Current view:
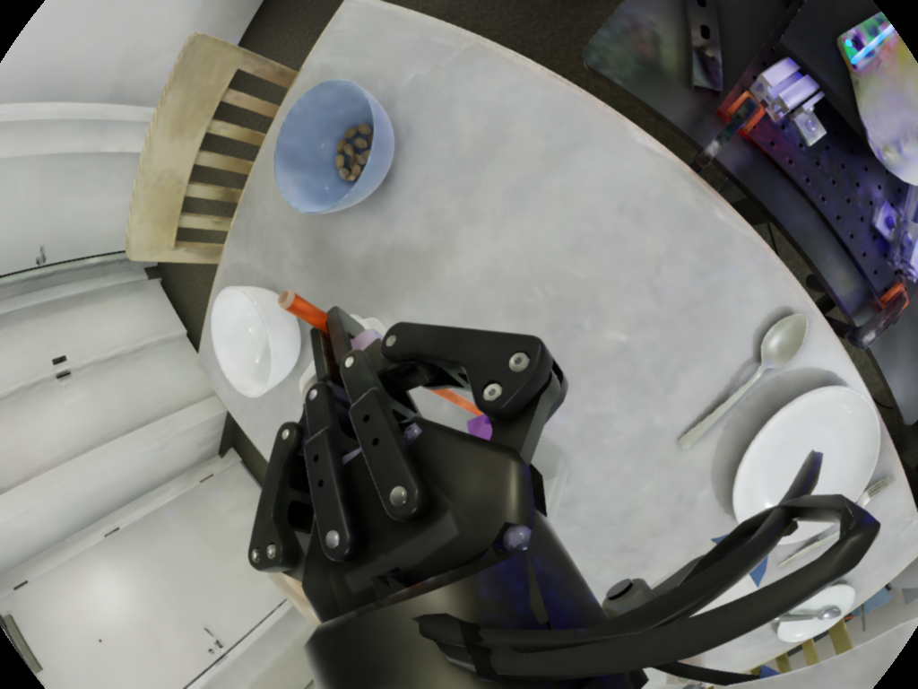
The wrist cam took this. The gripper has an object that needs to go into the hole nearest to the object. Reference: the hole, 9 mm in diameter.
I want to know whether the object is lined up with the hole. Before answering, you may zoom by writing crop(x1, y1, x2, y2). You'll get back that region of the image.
crop(430, 350, 530, 450)
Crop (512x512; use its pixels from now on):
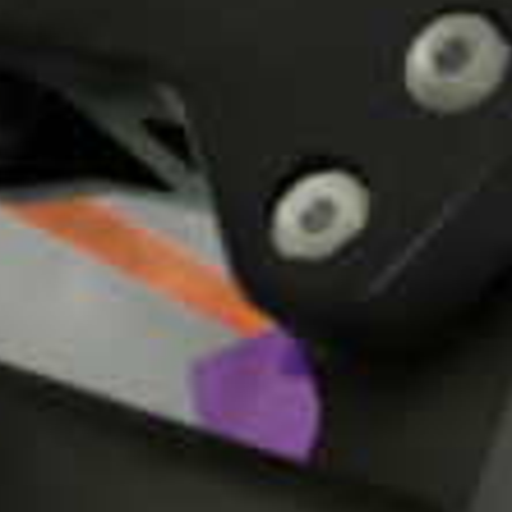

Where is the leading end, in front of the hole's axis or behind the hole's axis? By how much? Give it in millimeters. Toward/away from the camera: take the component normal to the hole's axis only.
Behind, 6.4 mm

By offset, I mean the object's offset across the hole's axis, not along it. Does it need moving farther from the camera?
No.

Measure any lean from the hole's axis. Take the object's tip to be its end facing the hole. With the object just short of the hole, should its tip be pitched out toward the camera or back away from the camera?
Out toward the camera

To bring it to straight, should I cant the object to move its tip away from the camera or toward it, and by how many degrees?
Tip toward the camera, 16°

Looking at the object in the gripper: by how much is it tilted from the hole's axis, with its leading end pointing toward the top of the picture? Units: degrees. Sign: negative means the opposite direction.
1
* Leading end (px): [250, 315]
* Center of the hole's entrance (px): [301, 356]
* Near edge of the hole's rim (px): [319, 366]
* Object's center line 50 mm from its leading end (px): [140, 255]
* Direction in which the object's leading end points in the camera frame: [0.39, 0.35, 0.85]
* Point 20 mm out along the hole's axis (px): [240, 322]
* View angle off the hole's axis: 37°
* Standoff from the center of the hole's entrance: 10.6 mm
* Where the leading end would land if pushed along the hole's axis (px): [282, 334]
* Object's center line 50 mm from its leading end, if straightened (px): [78, 214]
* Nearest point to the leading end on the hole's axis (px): [270, 338]
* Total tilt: 16°
